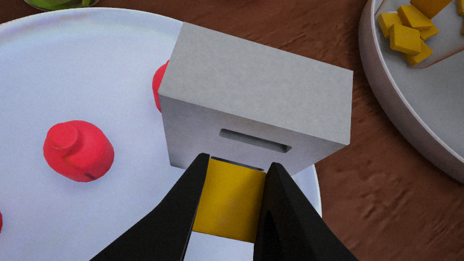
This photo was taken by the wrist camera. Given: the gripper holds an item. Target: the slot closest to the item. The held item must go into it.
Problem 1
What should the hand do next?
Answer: Tilt the item's back end 4° toward the viewer, pivoting on its leading end. Roll it 6° anticlockwise, as seen from its back end. Shift the item 4.5 mm to the right. Then guide it straight in.
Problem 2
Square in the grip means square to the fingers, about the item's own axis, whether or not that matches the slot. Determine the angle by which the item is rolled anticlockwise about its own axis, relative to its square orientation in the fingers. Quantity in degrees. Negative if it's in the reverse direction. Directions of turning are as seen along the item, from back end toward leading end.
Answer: -6
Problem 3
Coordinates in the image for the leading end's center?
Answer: [236, 166]
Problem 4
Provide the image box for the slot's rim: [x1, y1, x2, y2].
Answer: [218, 127, 293, 153]
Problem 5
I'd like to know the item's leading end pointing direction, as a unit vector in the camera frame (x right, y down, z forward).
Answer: [0.19, -0.93, 0.32]
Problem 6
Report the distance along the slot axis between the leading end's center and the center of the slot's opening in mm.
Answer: 10.2 mm
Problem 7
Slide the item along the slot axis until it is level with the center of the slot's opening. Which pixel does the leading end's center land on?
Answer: [242, 138]
